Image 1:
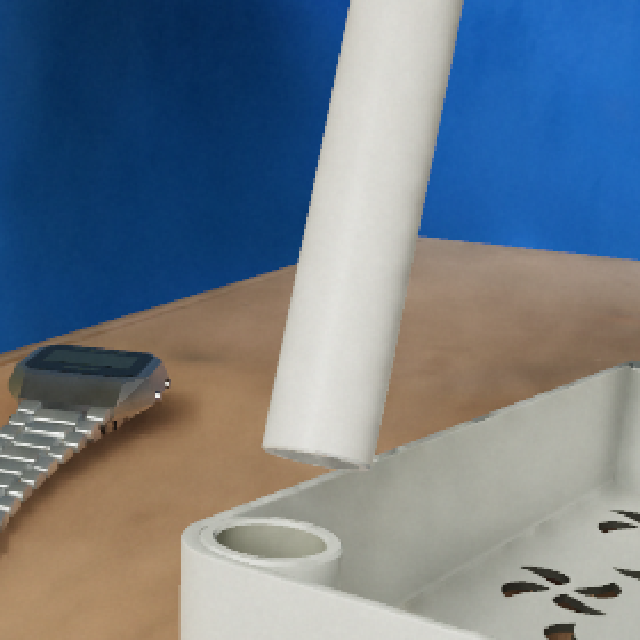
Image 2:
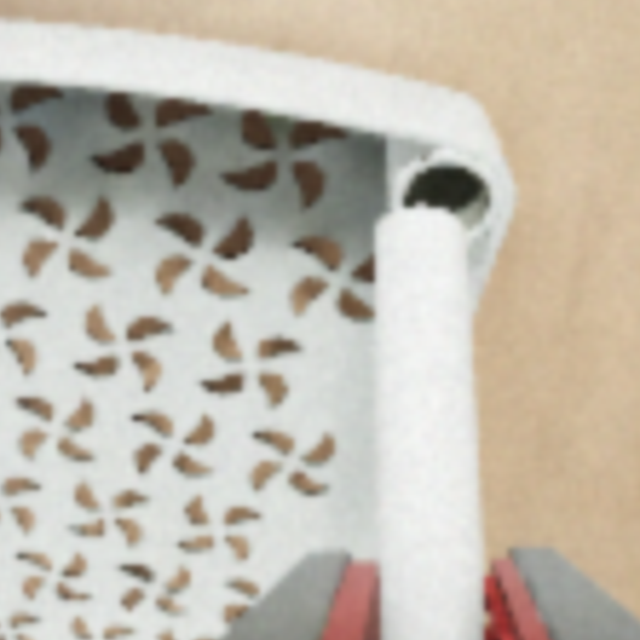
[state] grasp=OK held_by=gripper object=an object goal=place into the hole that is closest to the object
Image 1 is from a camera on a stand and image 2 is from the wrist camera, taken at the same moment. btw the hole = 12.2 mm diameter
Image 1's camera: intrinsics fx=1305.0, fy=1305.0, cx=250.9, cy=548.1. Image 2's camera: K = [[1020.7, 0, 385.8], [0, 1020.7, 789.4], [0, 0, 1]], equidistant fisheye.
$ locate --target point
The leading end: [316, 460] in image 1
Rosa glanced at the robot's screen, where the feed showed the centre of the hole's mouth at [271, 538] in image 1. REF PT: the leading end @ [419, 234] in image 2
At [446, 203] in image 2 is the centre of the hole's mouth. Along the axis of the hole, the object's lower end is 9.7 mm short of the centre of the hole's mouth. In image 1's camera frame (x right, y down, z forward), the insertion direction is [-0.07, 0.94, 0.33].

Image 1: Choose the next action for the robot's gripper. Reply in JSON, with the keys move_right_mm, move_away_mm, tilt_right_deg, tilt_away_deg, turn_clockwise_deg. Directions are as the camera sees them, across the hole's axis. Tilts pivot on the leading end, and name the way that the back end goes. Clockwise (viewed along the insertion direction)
{"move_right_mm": -4.2, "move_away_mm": 0.8, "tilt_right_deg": -6, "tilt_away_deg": -21, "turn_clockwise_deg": 0}
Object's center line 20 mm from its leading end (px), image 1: [351, 280]
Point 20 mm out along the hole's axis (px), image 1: [286, 361]
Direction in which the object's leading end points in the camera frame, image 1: [-0.19, 0.98, -0.04]
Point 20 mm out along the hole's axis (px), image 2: [455, 267]
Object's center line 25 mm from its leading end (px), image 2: [424, 383]
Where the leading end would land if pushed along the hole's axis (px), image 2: [416, 205]
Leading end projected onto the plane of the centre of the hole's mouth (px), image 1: [308, 544]

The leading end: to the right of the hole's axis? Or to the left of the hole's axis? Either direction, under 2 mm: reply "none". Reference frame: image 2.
Left

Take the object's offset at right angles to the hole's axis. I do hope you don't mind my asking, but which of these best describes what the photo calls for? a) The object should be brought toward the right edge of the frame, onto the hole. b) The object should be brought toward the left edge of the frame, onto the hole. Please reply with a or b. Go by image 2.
a
